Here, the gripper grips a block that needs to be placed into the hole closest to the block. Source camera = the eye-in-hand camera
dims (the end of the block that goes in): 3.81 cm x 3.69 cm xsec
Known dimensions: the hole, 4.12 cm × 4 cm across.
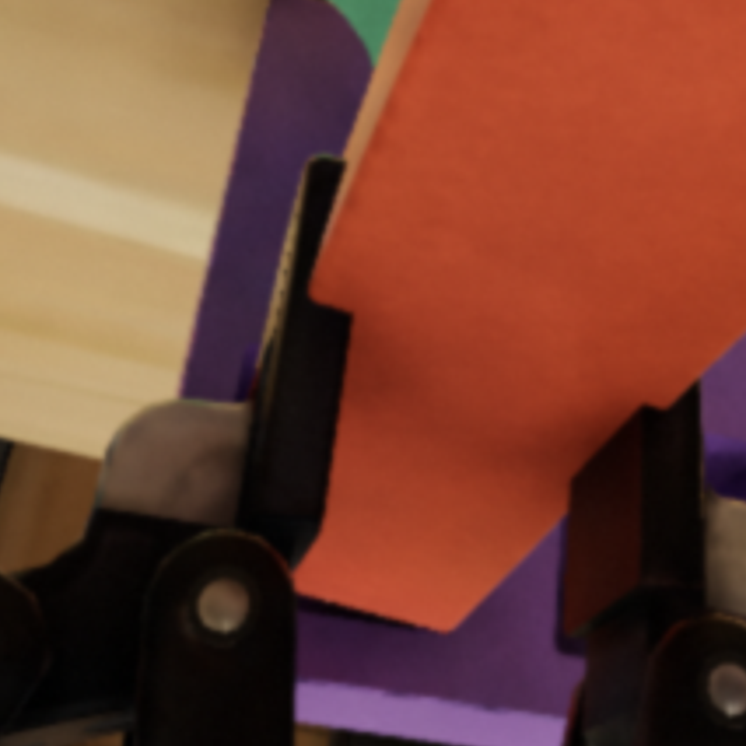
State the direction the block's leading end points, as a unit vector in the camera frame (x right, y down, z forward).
[-0.29, 0.55, 0.79]
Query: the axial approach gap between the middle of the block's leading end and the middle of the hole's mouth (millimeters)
11.8 mm
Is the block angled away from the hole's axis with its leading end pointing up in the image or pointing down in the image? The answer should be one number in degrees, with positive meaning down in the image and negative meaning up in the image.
1
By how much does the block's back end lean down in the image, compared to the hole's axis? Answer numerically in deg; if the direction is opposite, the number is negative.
-1
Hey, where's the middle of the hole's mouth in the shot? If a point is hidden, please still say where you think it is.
[346, 482]
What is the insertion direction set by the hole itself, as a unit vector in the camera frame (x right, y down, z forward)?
[-0.29, 0.53, 0.80]
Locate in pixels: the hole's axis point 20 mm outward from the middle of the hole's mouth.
[375, 440]
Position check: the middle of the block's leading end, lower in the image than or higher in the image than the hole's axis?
Lower
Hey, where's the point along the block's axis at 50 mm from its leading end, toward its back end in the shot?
[446, 342]
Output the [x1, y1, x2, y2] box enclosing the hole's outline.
[194, 339, 477, 636]
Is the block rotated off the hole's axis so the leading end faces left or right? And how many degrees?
Right, 1°
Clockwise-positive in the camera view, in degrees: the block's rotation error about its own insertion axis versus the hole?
6°
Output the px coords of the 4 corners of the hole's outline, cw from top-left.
[247, 339], [477, 386], [454, 636], [194, 594]
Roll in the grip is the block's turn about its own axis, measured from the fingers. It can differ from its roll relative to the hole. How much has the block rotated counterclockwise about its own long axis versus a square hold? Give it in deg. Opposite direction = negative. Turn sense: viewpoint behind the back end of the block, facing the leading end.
-6
